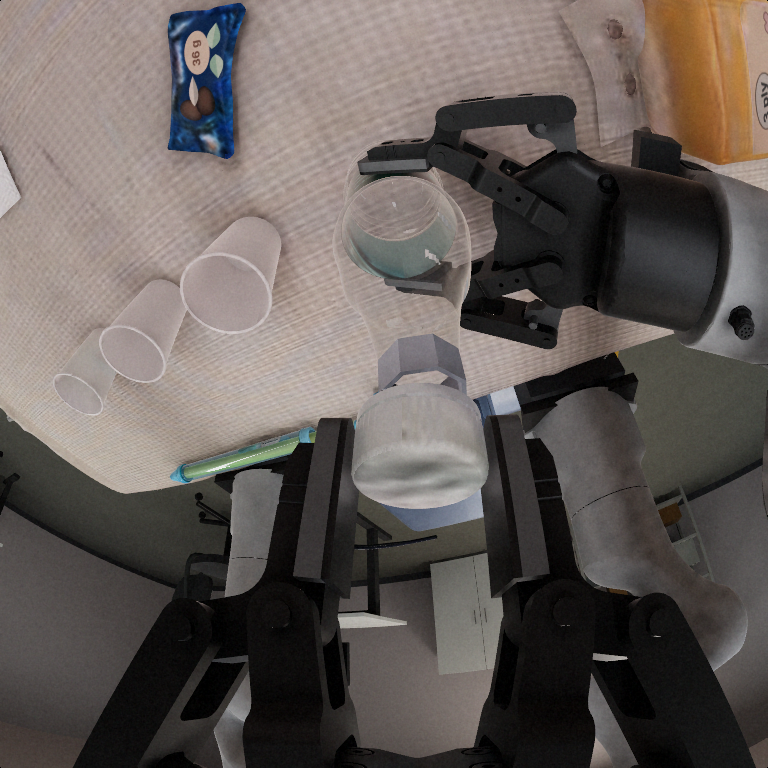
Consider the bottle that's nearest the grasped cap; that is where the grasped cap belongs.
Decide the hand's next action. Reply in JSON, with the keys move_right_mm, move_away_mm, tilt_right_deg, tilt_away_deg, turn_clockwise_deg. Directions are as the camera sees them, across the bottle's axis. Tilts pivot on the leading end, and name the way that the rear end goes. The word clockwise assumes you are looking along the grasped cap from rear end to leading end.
{"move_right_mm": 2.3, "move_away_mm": 5.3, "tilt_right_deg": 4, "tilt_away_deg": 0, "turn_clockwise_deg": 0}
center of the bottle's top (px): (424, 399)
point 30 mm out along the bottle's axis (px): (436, 495)
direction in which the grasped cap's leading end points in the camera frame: [0.03, -0.74, 0.67]
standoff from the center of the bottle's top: 12.3 mm
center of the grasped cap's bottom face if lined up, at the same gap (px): (429, 434)
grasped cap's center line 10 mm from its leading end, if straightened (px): (422, 458)
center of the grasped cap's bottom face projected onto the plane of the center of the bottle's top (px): (414, 387)
